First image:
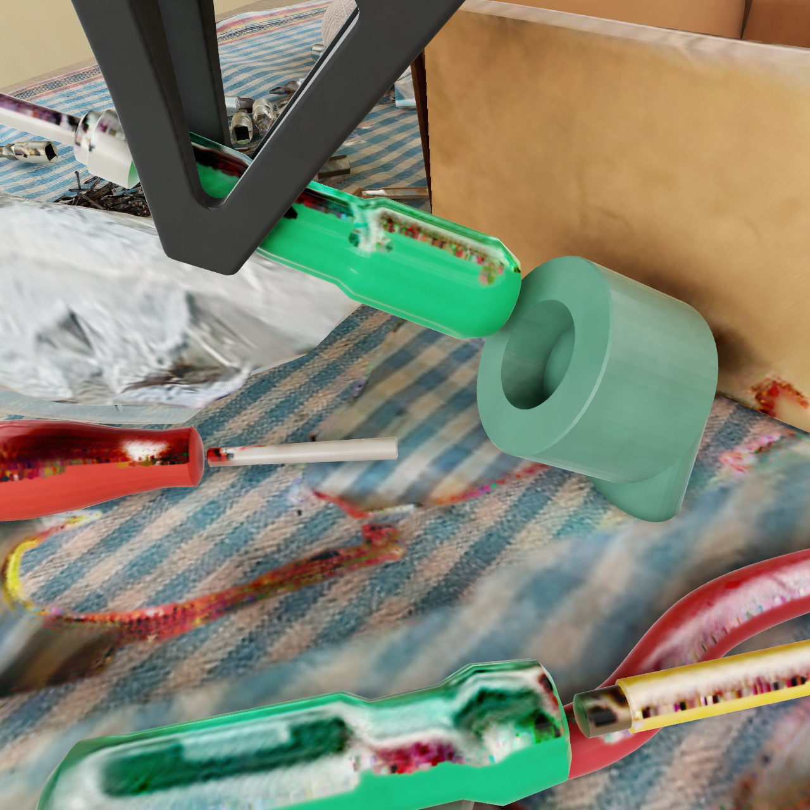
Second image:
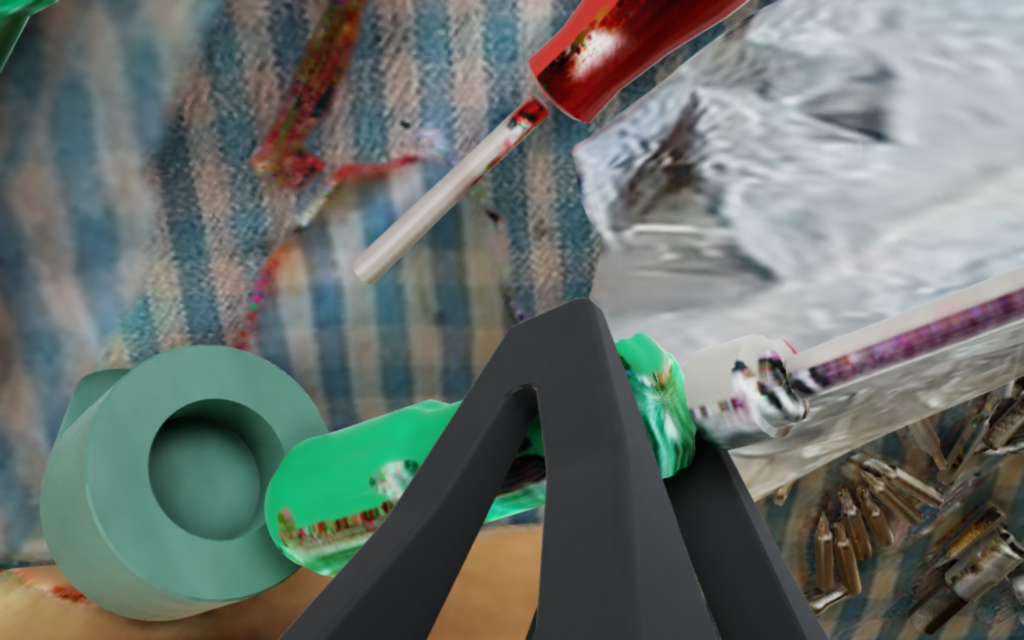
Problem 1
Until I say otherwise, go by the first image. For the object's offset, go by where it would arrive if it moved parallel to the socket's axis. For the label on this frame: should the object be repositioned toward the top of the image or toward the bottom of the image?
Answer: Bottom
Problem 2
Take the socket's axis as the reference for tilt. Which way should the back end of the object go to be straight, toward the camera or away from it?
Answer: Toward the camera, by 12°.
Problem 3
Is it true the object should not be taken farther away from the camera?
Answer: Yes
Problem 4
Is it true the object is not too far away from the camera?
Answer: No
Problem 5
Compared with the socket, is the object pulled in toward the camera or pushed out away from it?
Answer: Pushed out
